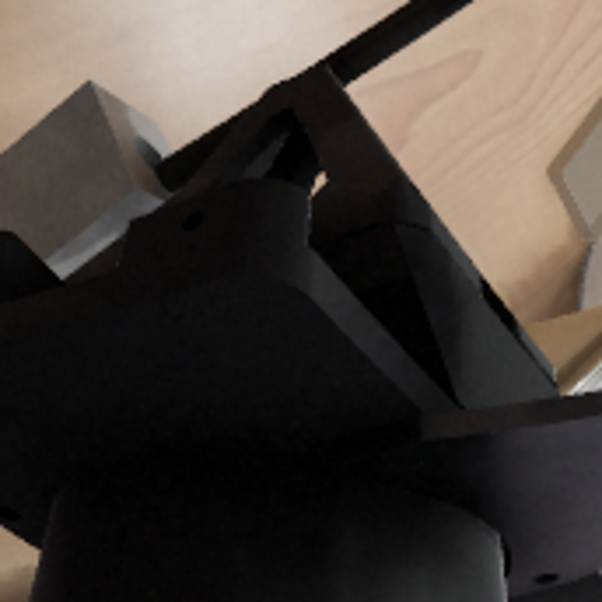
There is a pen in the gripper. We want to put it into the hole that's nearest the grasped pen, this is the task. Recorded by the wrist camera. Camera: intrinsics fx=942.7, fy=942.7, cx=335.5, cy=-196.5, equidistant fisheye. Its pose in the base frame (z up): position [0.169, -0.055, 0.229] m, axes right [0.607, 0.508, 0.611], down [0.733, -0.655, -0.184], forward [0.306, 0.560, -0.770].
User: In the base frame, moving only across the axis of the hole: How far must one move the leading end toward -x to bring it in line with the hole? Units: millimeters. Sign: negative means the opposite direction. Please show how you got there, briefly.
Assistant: Move toward the bottom of the picture ≈ -5.5 mm, along [0.89, -0.24, 0.40]
Move further from the camera ≈ 7.4 mm, along [0.47, 0.46, -0.75]
x: -5.5 × 0.89 + 7.4 × 0.47 = -1.4 mm
So: +1.4

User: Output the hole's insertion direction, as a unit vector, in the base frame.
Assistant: [0.00, -0.85, -0.52]

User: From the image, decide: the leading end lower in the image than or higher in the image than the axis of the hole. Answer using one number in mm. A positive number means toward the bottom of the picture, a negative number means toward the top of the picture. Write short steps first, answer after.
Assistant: Leading end at (163,179), hole at (151,156)
Gap along the axis ≈ 1.0 mm
Pushed straight in, it lands at (159,182)
Its miss has a component of 25.2 px toward the bottom of the picture
Scale that way ≈ 4.58 px/mm
Offset = 25.2 / 4.58 = 5.5 mm
So: +5.5

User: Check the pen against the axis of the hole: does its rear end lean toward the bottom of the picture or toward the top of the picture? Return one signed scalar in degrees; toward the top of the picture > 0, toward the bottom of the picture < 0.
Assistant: -8

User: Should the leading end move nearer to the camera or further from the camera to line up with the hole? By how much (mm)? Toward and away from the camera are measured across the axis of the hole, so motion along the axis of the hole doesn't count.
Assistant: Hard to tell from this view: probably between 3.0 mm further and 15.0 mm further. A closer look or another angle would help.

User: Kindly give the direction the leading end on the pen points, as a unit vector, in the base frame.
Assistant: [-0.13, -0.82, -0.56]

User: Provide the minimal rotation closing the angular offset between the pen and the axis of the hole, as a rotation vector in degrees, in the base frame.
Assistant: [-3, -4, 6]
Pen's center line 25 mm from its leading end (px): (259,121)
